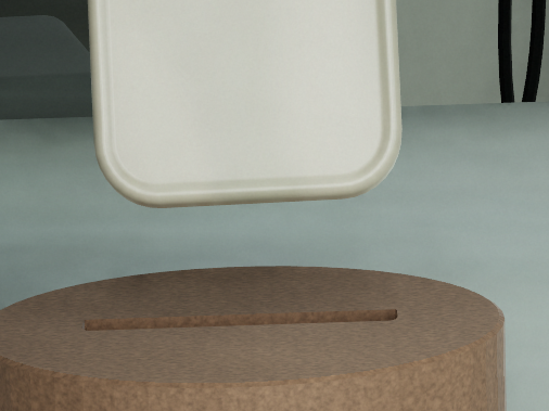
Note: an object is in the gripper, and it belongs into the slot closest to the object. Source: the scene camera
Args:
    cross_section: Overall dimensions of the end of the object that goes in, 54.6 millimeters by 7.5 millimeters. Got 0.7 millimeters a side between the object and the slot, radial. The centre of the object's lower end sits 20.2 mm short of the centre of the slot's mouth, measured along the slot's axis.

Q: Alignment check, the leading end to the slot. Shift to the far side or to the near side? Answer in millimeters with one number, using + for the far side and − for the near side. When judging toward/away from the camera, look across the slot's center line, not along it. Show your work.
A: Leading end at (250, 203), slot at (240, 319)
Gap along the axis ≈ 20.2 mm
Pushed straight in, it lands at (254, 314)
Its miss has a component of 4.8 px to the far side
Scale that way ≈ 1.24 px/mm
Offset = 4.8 / 1.24 = 3.9 mm
Answer: -3.9
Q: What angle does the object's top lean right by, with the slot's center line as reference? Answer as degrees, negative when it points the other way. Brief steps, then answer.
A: Leading end at (250, 203)
20 mm back along its center line: (245, 90)
If it were straight, that would be at (246, 91)
The difference has a component of 1.2 px left
At about 5.67 px/mm, that's 1.2 / 5.67 = 0.2 mm
Its top leans asin(0.2 / 20) = 1° that way, so its leading end points right
Answer: -1
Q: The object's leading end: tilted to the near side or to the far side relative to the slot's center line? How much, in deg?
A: near side, 14 degrees
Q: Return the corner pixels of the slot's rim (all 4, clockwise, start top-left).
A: (83, 319), (396, 309), (399, 320), (81, 330)
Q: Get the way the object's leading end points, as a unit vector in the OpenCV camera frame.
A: [0.05, 1.00, -0.02]
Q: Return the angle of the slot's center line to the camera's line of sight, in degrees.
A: 77 degrees
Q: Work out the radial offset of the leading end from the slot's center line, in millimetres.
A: 4.6 mm
